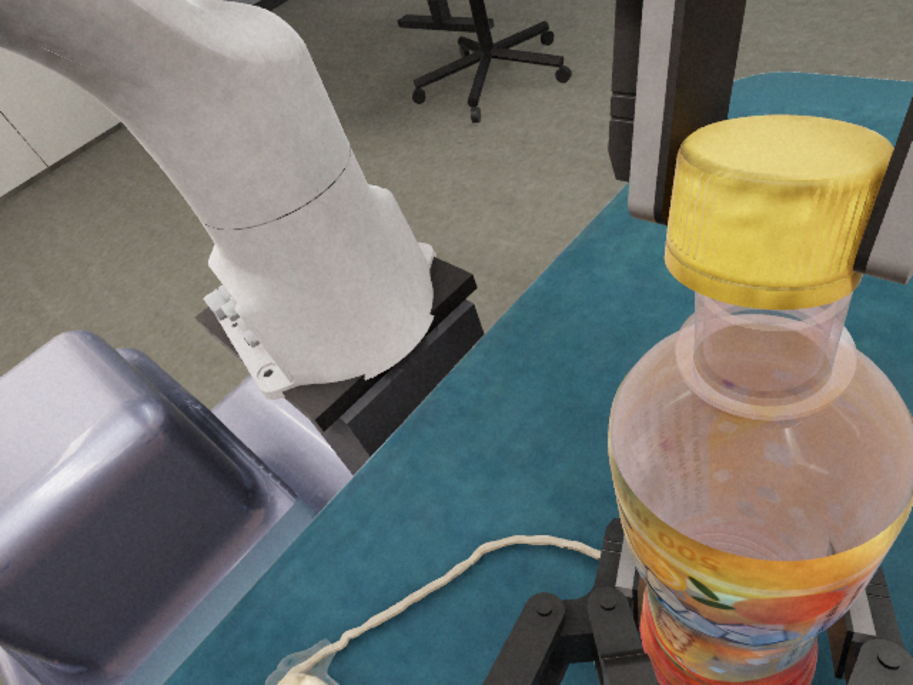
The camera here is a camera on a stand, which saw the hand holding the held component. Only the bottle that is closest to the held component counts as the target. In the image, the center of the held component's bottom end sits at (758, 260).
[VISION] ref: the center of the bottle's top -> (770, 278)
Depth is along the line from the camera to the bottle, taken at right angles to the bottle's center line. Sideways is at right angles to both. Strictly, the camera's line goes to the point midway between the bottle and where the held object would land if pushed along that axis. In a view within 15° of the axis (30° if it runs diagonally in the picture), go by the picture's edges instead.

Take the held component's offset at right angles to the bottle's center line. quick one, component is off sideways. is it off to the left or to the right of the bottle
to the left
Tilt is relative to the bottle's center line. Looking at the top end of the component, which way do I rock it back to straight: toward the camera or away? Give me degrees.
Toward the camera, 13°
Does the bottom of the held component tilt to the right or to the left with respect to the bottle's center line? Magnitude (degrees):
left, 4°
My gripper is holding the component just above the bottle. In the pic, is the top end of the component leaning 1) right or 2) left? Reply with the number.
1
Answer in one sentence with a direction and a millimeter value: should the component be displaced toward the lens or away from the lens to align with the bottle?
It should be displaced 1.9 mm away from the lens.
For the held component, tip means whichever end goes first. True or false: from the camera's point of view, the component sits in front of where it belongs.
True
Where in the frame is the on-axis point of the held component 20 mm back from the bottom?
(782, 144)
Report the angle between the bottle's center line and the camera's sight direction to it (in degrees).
47°
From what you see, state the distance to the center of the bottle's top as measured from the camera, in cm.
12.2 cm
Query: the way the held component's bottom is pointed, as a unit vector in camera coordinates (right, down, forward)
[0.11, 0.80, 0.59]
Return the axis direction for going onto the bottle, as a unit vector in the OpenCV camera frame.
[0.26, 0.65, 0.71]
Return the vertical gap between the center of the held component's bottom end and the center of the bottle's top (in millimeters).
6.0 mm
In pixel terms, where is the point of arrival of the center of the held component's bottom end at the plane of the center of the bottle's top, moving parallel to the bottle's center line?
(755, 285)
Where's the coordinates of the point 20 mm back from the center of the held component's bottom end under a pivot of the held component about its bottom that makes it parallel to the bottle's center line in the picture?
(770, 158)
